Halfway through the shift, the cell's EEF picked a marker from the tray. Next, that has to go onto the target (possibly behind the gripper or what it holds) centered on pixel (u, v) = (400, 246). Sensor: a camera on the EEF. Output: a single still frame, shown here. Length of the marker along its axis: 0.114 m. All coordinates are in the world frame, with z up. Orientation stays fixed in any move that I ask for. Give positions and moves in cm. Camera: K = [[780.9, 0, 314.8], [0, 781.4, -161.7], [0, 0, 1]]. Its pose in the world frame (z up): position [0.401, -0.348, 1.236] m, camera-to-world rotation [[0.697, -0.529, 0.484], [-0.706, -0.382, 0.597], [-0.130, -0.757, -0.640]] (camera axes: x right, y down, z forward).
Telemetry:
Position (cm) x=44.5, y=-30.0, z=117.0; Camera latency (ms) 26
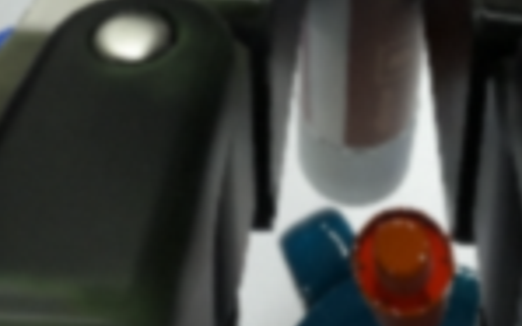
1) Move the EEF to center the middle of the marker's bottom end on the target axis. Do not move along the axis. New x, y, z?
x=44.7, y=-30.6, z=117.0

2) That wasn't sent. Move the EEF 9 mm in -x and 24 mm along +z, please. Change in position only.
x=-0.9, y=0.0, z=2.4
